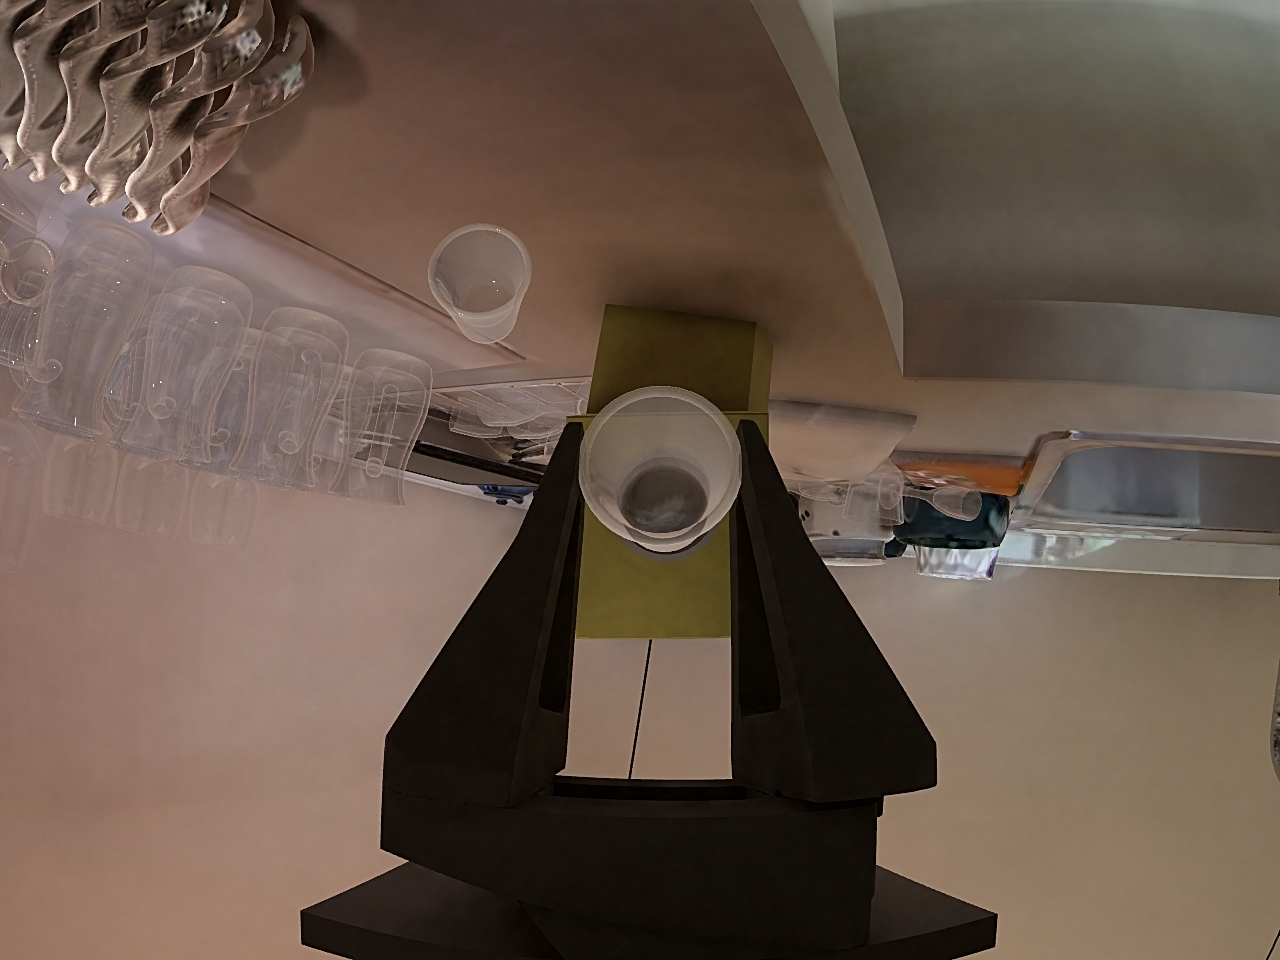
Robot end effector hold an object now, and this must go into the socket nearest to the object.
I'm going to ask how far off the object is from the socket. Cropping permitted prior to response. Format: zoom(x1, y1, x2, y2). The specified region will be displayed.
zoom(510, 310, 820, 620)
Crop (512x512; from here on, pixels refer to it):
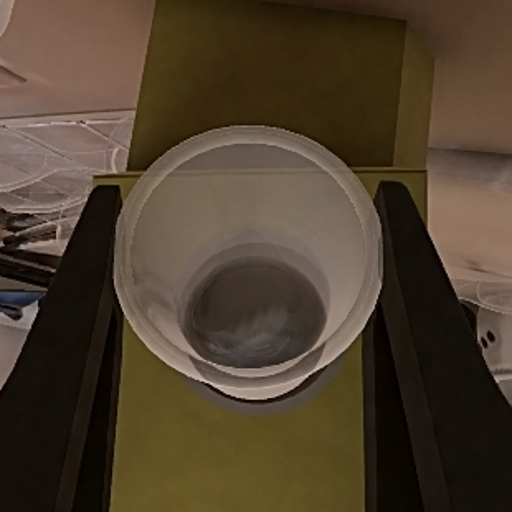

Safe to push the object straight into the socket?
Not yet. Swing the object's back end 22 deg down in the image, pivoting on its leading end. Move the object 0.7 mm down in the image. Then slide it straight in.

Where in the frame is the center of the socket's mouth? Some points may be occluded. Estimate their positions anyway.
(257, 324)

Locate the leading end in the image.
(255, 330)

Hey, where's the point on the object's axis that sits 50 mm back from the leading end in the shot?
(247, 252)

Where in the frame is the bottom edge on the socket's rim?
(257, 404)

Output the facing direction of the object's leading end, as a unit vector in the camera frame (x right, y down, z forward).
[0.06, 0.24, 0.97]

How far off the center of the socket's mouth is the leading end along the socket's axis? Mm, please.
Unclear when looking along the axis: probably 7 to 26 mm. A side view would help.

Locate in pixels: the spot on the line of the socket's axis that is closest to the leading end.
(257, 334)

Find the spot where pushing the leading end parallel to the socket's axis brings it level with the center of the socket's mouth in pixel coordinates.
(255, 320)

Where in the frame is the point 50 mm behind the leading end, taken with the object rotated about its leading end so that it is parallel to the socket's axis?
(254, 403)

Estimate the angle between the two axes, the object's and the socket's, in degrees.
22 deg
